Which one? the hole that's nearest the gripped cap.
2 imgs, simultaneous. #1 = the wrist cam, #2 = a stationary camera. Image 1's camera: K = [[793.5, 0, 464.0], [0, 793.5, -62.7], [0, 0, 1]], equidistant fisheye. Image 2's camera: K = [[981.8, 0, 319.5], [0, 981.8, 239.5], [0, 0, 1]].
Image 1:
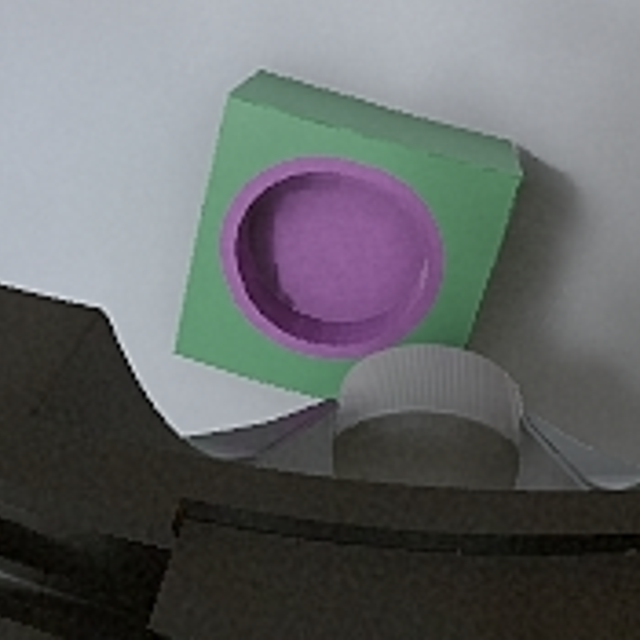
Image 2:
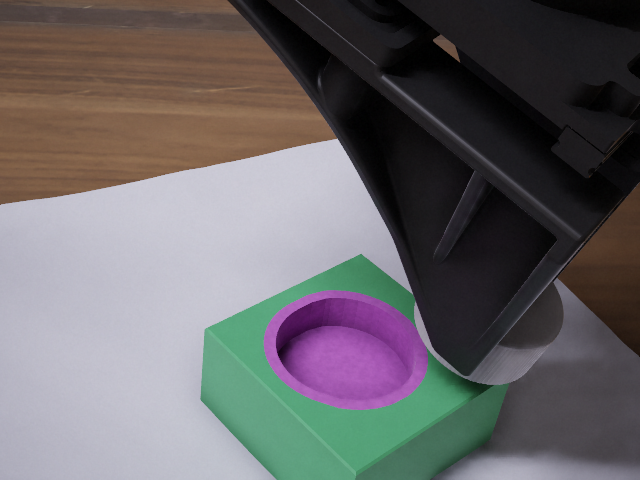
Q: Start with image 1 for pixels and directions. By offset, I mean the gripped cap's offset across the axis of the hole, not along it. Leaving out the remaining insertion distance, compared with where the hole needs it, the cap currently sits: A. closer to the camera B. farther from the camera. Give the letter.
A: B

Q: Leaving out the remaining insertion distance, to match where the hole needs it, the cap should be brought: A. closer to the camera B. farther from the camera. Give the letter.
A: A

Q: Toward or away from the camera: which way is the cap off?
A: Away from the camera

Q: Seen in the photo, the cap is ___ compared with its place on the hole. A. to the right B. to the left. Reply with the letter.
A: A

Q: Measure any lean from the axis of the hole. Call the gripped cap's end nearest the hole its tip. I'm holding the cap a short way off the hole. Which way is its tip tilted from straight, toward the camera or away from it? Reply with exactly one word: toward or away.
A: toward

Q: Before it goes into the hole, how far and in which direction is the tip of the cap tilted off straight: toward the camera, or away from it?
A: 15° toward the camera
